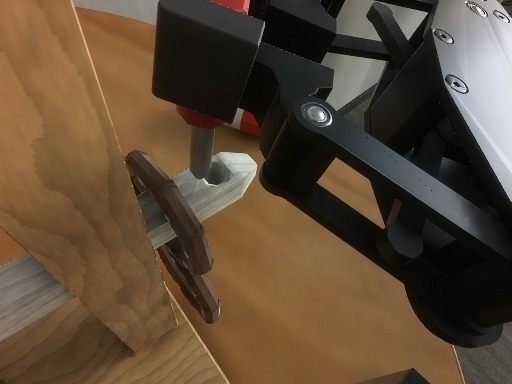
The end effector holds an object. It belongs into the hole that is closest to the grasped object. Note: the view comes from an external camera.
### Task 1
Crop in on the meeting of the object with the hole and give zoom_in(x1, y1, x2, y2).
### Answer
zoom_in(140, 90, 280, 230)
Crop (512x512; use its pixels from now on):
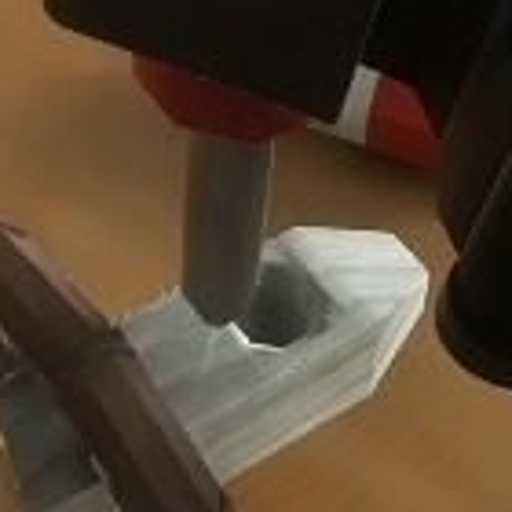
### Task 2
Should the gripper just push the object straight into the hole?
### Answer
No. Tilt the object's top 4° to the left and 3° nearer to the camera, pivoting on its leading end. Move the object 4.9 mm to the right and 3.3 mm further from the camera. Then slide it straight in.
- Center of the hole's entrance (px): (273, 305)
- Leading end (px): (217, 317)
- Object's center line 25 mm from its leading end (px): (235, 98)
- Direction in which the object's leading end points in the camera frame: [-0.18, 0.58, 0.80]
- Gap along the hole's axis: 3.0 mm
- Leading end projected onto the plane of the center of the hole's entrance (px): (218, 337)
